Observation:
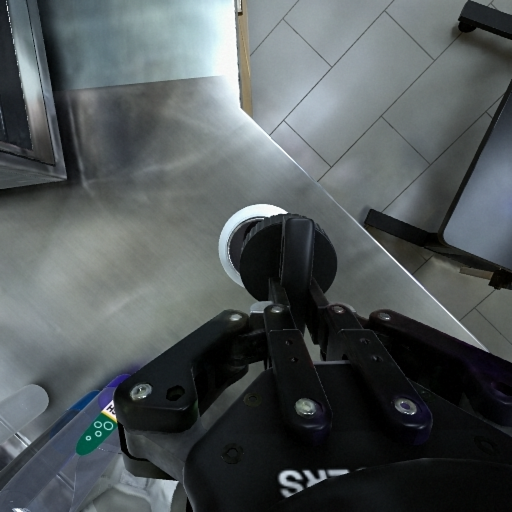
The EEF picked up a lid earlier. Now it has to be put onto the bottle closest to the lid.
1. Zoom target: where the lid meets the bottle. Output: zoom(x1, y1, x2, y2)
zoom(170, 150, 380, 360)
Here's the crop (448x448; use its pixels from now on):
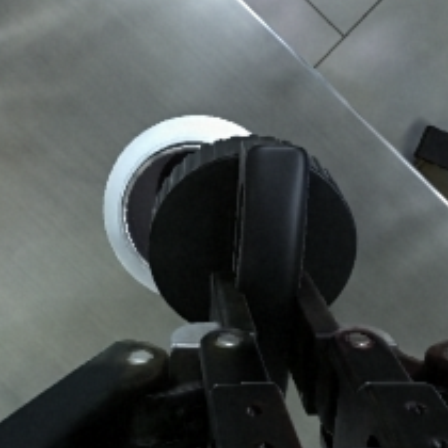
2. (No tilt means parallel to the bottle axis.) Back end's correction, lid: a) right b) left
b
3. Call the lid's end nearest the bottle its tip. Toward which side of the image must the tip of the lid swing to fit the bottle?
Right
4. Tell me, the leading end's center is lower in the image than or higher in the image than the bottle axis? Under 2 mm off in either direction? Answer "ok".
ok
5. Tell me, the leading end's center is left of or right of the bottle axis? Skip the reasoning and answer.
Right
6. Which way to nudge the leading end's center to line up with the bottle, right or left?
Left
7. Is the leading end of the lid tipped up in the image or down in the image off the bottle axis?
Up
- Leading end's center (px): [247, 227]
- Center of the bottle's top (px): [190, 215]
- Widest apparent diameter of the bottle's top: 141 px
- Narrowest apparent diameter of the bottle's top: 138 px
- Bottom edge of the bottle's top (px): [190, 285]
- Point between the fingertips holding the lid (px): [257, 302]
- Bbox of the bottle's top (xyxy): [121, 144, 260, 284]
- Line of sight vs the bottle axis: 6°
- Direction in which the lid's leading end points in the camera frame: [0.02, -0.40, 0.91]
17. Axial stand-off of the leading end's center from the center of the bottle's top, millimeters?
Unclear from nearly end-on: about 19 to 45 mm. A look from the side would help.
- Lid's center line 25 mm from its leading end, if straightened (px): [249, 235]
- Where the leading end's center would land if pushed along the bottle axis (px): [244, 218]
